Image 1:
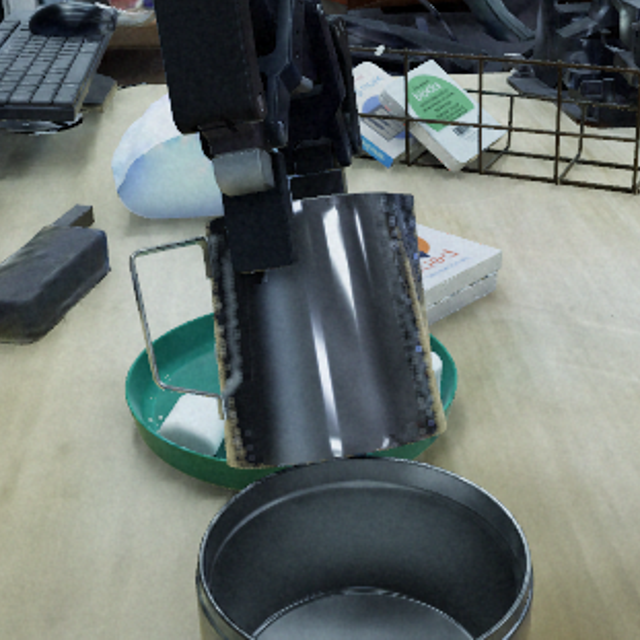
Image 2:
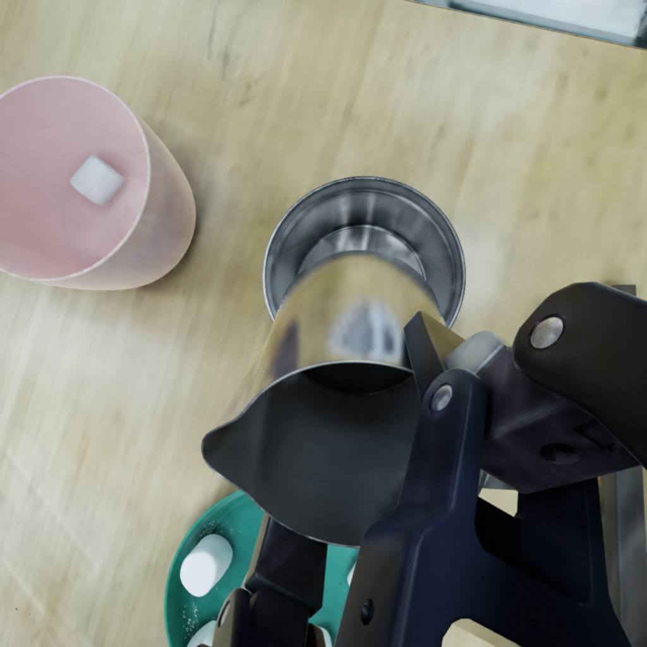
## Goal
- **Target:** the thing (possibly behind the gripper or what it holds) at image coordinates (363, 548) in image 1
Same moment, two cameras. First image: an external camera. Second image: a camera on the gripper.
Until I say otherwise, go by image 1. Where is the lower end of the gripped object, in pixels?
(337, 445)

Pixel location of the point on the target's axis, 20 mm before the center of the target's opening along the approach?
(363, 499)

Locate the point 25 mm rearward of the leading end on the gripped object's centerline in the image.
(326, 376)

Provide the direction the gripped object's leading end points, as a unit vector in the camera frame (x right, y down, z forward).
[0.16, 0.99, -0.04]

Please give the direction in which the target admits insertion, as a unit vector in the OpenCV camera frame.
[0.02, 0.91, 0.41]

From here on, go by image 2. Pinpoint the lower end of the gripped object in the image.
(357, 330)

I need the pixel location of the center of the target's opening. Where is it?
(361, 275)

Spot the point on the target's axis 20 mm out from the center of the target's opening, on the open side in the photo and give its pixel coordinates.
(362, 268)

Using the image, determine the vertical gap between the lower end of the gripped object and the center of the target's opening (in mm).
22.1

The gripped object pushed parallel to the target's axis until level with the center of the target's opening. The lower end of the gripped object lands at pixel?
(356, 331)

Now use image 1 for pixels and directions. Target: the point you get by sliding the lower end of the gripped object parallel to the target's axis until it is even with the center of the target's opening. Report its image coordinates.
(338, 496)

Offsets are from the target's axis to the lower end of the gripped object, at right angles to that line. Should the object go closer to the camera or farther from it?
Closer

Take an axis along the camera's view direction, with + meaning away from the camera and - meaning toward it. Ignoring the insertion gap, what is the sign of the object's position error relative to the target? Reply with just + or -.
+

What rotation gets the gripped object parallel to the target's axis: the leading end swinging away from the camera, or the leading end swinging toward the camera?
Away

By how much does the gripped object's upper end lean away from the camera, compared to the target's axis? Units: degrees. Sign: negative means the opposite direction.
26.6

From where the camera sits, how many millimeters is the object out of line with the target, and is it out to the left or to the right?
8.8 mm, to the left

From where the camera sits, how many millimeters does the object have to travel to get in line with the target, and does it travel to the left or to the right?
8.8 mm, to the right

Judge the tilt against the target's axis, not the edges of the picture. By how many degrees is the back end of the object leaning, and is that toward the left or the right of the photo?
8.9°, toward the left.

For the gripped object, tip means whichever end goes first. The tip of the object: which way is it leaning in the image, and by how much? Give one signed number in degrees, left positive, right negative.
-8.9°

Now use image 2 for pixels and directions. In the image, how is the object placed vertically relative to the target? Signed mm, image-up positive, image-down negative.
-31.0 mm
